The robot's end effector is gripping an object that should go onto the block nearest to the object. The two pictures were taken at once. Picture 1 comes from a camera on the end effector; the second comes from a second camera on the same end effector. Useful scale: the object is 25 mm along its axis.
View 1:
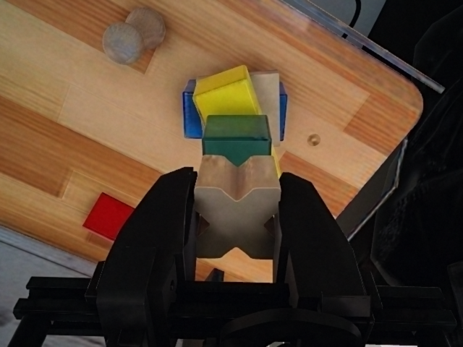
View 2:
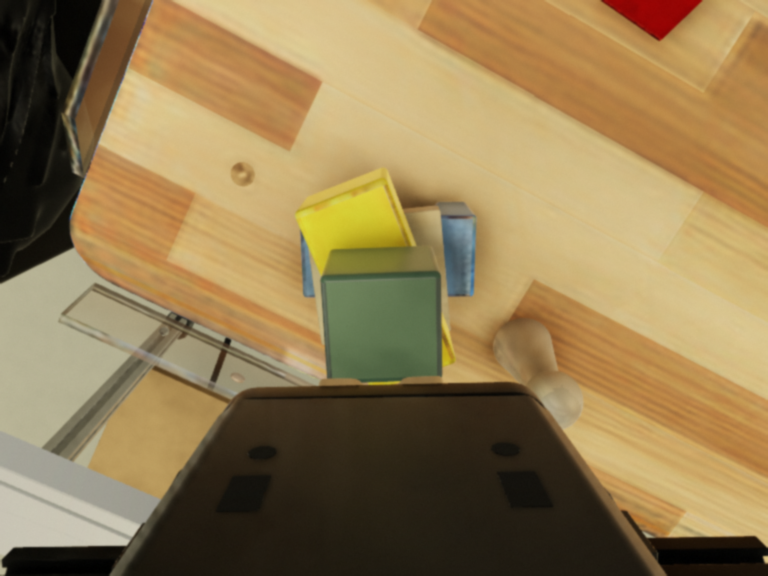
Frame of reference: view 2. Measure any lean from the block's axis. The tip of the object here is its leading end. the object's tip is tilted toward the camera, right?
yes
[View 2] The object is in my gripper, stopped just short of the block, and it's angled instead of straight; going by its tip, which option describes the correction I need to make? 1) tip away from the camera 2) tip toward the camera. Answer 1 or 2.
1
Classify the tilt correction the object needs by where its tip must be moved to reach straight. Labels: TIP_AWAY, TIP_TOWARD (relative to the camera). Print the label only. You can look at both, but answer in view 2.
TIP_AWAY
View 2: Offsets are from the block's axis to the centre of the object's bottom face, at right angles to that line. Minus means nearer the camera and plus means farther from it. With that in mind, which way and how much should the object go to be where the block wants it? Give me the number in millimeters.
-10 mm
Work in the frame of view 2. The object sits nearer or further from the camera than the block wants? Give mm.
Further, 10 mm.
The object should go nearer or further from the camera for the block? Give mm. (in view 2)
Nearer, 10 mm.
